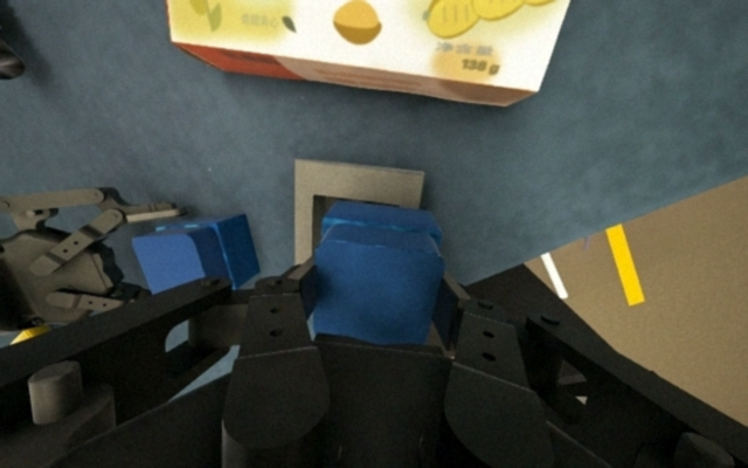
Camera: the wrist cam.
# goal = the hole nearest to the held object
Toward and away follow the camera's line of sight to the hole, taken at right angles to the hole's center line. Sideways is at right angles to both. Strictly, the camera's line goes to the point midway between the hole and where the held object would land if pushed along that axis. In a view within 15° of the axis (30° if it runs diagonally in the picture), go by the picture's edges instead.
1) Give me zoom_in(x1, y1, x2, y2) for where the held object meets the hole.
zoom_in(300, 130, 530, 360)
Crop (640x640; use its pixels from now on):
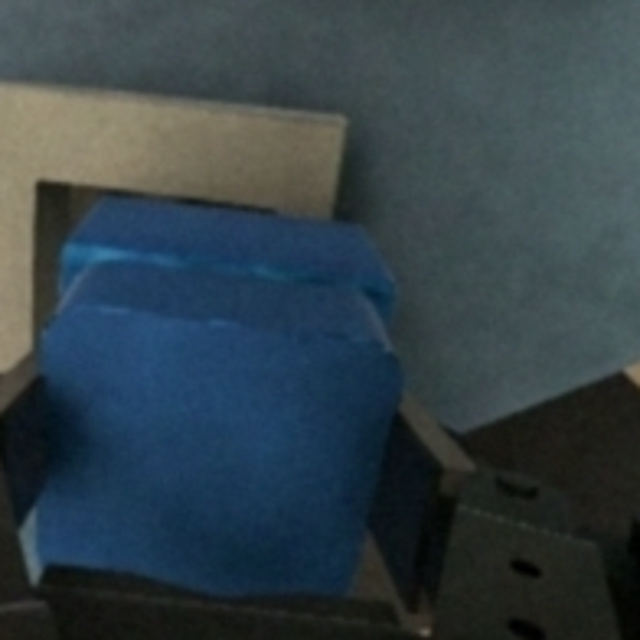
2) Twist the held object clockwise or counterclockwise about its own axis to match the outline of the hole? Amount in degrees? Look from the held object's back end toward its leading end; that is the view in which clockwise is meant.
1° counterclockwise
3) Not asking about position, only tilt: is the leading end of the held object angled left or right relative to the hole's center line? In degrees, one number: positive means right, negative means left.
-8
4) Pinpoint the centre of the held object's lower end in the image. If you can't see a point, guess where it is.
[216, 330]
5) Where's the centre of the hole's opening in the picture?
[144, 310]
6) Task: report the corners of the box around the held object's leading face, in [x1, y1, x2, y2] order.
[87, 193, 365, 448]
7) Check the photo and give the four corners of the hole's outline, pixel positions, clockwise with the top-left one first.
[34, 177], [278, 209], [247, 434], [30, 396]
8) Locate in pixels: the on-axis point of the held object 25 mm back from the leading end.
[213, 378]
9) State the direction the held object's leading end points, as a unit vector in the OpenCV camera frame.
[0.04, -0.37, 0.93]
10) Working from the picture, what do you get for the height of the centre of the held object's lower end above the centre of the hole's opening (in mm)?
9
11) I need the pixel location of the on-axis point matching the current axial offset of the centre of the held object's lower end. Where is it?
[136, 321]
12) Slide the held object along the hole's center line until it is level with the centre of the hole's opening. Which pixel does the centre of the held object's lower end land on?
[221, 318]
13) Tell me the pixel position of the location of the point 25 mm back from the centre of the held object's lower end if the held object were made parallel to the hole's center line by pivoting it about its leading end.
[200, 369]
